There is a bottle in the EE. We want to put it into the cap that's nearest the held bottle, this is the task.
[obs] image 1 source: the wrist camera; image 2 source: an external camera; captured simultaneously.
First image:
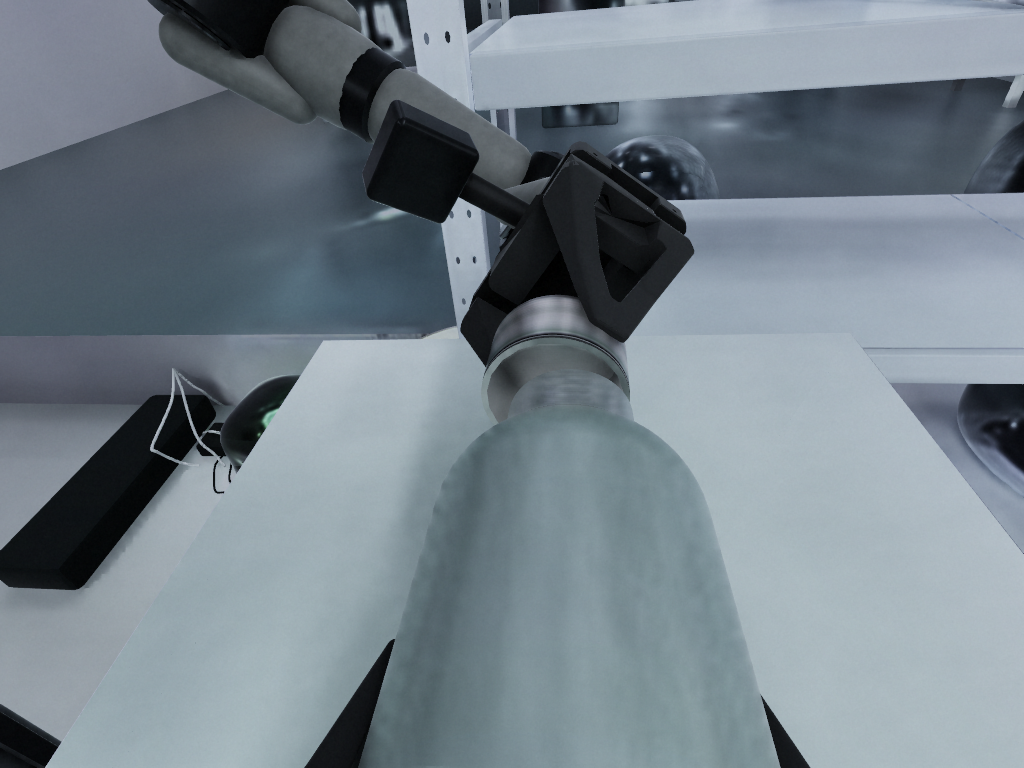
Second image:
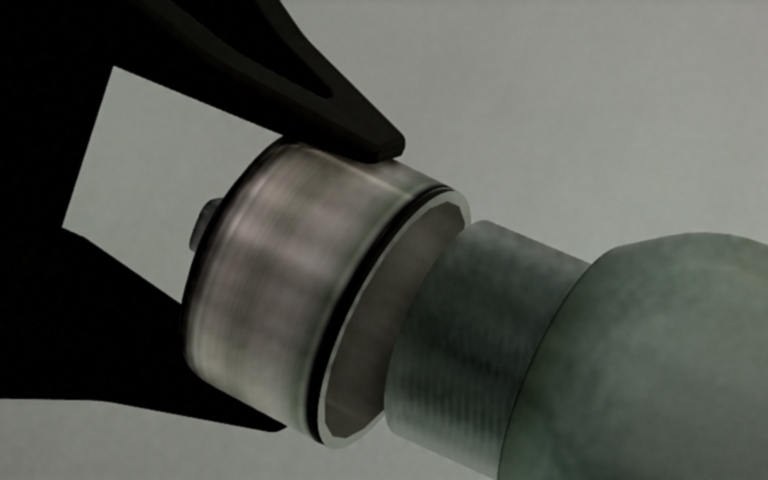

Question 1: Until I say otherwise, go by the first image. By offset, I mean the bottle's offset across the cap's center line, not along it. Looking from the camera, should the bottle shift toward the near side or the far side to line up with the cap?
Near side
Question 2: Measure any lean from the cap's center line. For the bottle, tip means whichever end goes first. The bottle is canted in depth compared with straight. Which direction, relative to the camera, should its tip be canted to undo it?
Toward the camera
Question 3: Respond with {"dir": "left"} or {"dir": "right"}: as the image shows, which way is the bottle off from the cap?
{"dir": "right"}
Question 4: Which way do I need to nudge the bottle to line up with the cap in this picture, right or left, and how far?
Left, 5.8 mm
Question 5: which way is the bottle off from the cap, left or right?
right
